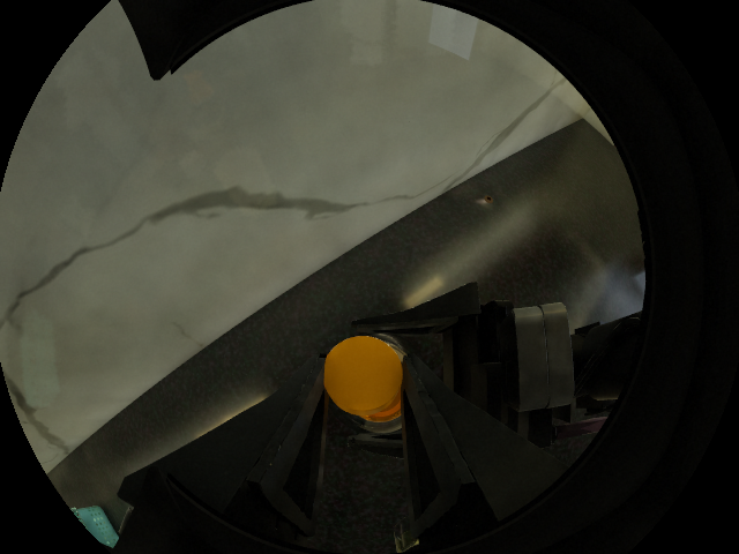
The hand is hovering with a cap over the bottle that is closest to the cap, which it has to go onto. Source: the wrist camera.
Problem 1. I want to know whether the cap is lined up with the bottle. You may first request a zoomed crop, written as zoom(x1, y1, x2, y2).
zoom(250, 270, 440, 460)
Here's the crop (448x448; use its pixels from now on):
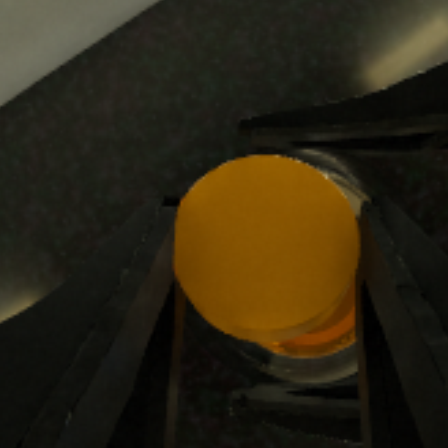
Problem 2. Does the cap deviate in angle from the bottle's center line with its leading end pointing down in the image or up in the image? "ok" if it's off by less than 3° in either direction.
down
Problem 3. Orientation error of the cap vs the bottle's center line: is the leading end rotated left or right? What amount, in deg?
left, 1°
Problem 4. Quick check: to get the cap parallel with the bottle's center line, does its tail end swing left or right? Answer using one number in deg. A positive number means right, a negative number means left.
-1
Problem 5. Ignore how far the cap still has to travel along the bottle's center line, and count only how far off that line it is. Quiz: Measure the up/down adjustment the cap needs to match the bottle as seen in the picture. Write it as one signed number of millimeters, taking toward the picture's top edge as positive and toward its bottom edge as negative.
-5 mm
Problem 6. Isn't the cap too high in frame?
Yes
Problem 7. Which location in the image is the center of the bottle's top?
(308, 285)
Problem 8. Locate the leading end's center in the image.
(265, 258)
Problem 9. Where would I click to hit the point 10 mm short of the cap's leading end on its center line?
(265, 243)
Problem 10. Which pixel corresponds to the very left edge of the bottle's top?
(236, 284)
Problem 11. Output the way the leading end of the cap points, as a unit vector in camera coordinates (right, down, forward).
[-0.01, 0.58, 0.81]
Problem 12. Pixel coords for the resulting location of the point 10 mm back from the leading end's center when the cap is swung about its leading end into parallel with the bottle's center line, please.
(263, 259)
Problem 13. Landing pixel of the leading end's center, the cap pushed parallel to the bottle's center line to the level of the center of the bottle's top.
(266, 257)
